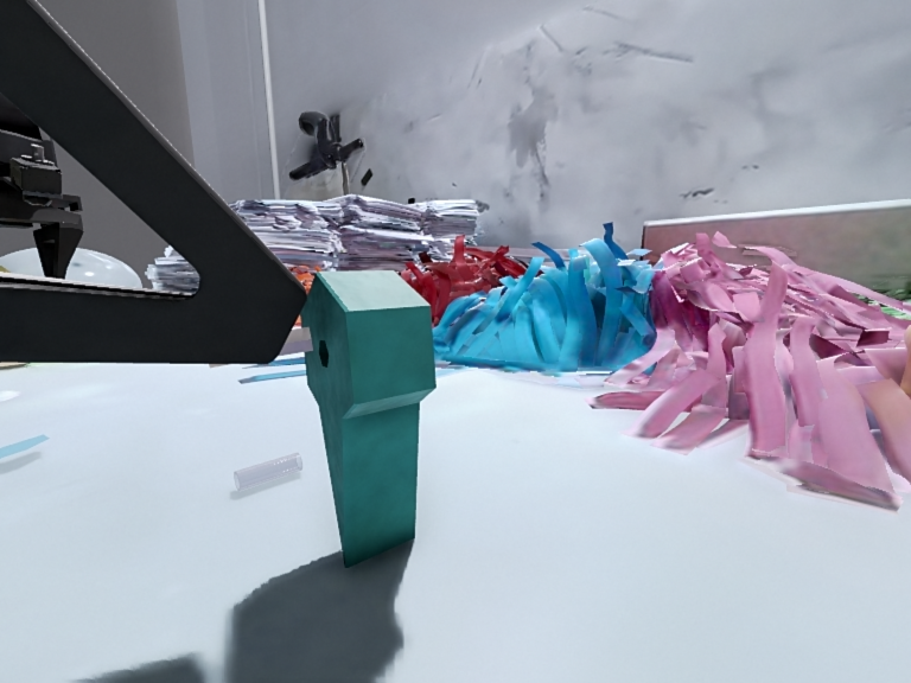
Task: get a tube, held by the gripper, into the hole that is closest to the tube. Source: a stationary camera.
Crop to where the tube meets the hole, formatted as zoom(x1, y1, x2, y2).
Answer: zoom(250, 290, 370, 410)
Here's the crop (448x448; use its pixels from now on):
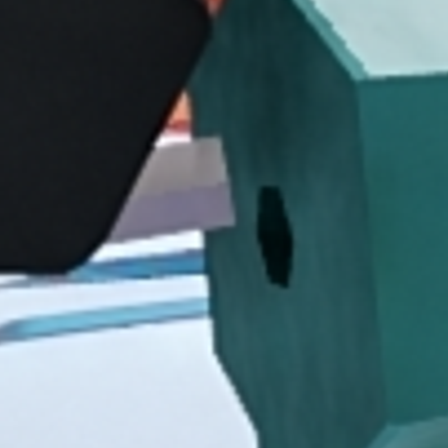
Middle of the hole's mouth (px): x=274, y=236
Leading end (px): x=226, y=179
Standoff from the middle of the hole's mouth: 2.3 mm
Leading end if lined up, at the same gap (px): x=228, y=242
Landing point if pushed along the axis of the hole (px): x=272, y=174
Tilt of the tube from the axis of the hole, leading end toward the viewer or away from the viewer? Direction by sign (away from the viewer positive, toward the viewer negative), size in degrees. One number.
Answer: -14
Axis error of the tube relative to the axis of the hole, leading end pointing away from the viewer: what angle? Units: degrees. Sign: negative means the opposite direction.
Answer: -14
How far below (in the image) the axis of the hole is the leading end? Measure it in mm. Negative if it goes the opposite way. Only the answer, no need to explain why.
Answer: -3.1
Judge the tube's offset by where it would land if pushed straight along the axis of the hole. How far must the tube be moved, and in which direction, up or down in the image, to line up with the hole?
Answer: 3.1 mm down
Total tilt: 15°
